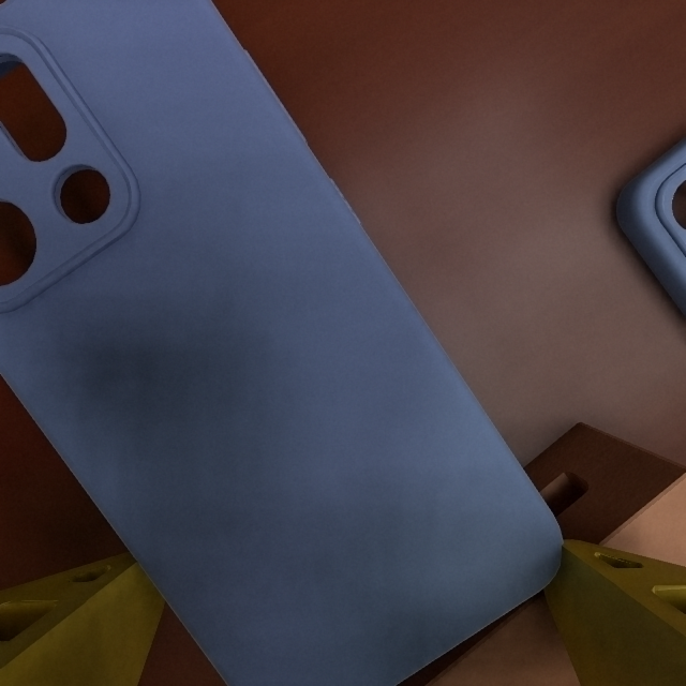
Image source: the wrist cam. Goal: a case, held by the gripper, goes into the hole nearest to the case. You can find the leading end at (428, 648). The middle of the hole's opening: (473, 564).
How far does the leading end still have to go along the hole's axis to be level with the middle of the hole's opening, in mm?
11 mm
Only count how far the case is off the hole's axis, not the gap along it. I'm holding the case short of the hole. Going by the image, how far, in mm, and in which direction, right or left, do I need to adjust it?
21 mm, right
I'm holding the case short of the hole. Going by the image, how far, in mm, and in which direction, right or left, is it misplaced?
21 mm, left
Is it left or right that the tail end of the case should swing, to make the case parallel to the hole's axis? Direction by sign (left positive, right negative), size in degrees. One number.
6
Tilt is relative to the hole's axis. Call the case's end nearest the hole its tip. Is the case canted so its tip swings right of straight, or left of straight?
Left
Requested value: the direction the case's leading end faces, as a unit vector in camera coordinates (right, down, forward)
[0.56, 0.83, 0.05]
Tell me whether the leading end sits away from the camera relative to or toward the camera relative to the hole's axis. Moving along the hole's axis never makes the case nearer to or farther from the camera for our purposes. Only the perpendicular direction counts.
toward
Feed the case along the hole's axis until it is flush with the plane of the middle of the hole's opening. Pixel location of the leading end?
(460, 684)
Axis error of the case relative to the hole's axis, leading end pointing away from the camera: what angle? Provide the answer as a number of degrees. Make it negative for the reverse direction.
0
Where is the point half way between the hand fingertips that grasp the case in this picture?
(351, 567)
